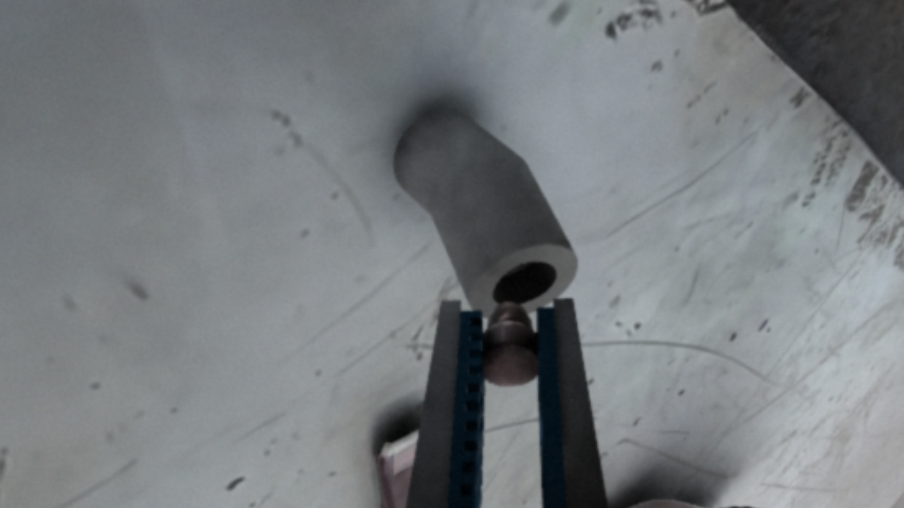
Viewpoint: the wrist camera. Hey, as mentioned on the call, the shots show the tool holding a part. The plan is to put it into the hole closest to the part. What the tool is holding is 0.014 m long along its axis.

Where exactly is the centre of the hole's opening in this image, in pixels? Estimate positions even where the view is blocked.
x=524, y=283
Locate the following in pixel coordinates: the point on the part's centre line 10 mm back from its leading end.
x=509, y=351
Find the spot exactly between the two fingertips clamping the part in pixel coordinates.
x=508, y=337
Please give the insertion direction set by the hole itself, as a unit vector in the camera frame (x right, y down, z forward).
[-0.37, -0.75, 0.54]
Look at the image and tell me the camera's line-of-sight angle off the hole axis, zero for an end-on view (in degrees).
57.5
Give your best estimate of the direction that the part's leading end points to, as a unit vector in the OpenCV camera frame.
[-0.01, -0.62, 0.78]
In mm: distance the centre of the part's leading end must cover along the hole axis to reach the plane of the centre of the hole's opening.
11.1 mm
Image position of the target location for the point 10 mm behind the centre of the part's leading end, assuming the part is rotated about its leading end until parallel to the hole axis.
x=528, y=357
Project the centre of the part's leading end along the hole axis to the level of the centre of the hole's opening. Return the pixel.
x=489, y=271
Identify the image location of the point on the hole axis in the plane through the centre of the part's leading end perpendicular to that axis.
x=544, y=325
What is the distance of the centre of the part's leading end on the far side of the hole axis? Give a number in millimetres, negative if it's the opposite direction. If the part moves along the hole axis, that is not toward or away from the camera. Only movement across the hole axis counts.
-9.6
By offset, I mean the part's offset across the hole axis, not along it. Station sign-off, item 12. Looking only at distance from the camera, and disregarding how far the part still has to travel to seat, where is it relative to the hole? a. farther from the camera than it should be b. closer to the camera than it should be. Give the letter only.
b
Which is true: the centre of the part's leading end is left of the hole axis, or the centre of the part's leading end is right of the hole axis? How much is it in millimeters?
5.4 mm left
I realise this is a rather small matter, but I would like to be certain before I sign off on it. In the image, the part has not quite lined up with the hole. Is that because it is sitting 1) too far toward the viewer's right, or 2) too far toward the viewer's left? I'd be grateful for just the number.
2
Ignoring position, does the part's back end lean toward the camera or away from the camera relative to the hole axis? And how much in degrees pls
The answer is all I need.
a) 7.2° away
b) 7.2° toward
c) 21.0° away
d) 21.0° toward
d
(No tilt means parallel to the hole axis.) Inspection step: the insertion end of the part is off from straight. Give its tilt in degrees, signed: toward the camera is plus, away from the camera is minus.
-21.0°
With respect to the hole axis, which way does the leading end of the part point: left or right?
right
